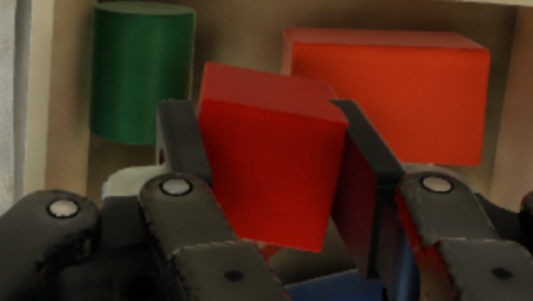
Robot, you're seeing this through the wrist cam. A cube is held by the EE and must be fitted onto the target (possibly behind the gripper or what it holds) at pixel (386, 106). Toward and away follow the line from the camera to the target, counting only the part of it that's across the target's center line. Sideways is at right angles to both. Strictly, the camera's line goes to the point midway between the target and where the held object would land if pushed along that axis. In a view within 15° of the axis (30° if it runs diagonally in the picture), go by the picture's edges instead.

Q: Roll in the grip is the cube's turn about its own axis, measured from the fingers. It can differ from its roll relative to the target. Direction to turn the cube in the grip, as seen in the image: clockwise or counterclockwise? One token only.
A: counterclockwise
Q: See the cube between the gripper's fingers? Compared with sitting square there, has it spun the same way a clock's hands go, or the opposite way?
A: It has spun the same way as a clock's hands, by 8°.
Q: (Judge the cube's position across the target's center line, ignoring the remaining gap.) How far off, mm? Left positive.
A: 30 mm
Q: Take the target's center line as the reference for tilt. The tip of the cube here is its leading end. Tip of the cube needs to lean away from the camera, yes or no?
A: Yes
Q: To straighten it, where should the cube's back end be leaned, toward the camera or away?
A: It should be leaned toward the camera.
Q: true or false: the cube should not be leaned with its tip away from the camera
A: false
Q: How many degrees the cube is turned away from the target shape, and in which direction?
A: 8° clockwise
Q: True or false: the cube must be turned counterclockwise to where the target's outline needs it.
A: True
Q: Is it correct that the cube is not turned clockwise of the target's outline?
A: No
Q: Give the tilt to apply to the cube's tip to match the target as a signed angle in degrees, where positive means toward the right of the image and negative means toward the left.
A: -2°
